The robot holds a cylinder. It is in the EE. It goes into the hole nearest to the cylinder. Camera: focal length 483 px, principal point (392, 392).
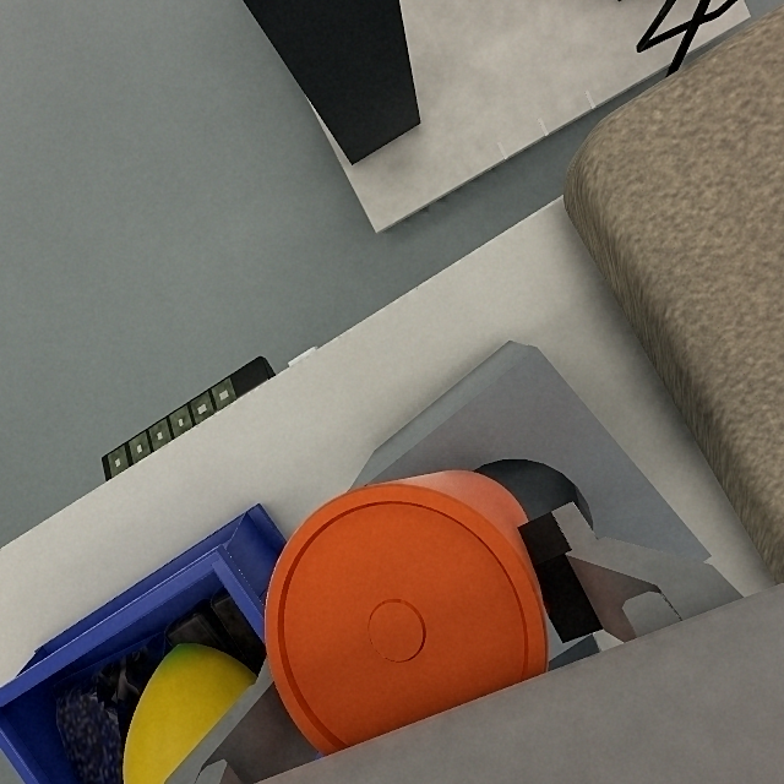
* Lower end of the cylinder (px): (458, 542)
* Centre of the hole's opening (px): (515, 531)
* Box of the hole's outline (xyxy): [440, 458, 593, 601]
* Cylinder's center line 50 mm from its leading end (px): (433, 578)
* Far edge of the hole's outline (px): (524, 601)
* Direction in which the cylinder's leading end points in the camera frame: [0.25, 0.13, 0.96]
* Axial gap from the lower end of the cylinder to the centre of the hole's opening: 10 mm
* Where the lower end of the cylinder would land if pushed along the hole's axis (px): (458, 530)
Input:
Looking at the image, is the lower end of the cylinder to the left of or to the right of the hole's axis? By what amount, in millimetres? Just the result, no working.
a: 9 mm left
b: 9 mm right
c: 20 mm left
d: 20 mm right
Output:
c
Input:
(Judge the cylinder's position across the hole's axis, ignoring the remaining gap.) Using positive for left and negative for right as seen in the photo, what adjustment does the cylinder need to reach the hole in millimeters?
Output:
-20 mm
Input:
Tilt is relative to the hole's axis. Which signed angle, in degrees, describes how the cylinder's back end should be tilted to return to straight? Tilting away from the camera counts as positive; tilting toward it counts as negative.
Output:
+16.3°
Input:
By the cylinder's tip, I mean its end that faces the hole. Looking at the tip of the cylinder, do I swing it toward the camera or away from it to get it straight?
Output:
Toward
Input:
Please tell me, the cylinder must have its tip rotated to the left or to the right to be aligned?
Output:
To the left.
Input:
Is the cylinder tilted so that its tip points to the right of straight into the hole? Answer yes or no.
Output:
yes
